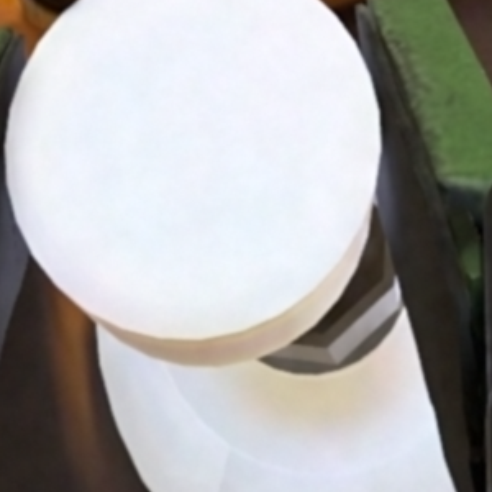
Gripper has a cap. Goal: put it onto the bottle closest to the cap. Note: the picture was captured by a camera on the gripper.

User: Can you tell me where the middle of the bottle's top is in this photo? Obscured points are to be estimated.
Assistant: (292, 227)
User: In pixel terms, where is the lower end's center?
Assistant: (208, 182)
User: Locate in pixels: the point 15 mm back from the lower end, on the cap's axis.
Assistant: (195, 139)
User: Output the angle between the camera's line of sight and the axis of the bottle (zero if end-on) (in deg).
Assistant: 13
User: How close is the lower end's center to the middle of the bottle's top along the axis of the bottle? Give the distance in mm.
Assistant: Unclear from nearly end-on: roughly 27 to 43 mm. A look from the side would settle it.
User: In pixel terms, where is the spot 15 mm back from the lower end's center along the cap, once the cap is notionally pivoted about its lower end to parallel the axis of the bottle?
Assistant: (181, 142)
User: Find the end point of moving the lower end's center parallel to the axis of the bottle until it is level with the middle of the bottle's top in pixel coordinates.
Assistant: (249, 242)
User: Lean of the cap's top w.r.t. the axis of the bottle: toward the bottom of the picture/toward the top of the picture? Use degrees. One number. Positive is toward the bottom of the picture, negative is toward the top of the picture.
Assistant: -1
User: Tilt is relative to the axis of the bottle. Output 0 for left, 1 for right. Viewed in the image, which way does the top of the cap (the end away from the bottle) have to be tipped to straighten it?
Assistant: 0
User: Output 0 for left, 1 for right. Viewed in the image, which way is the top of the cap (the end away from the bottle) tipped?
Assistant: 1
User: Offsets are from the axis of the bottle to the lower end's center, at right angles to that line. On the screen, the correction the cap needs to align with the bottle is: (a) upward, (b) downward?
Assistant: (a) upward
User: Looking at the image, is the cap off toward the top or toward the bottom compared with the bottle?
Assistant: It's off toward the bottom of the image.
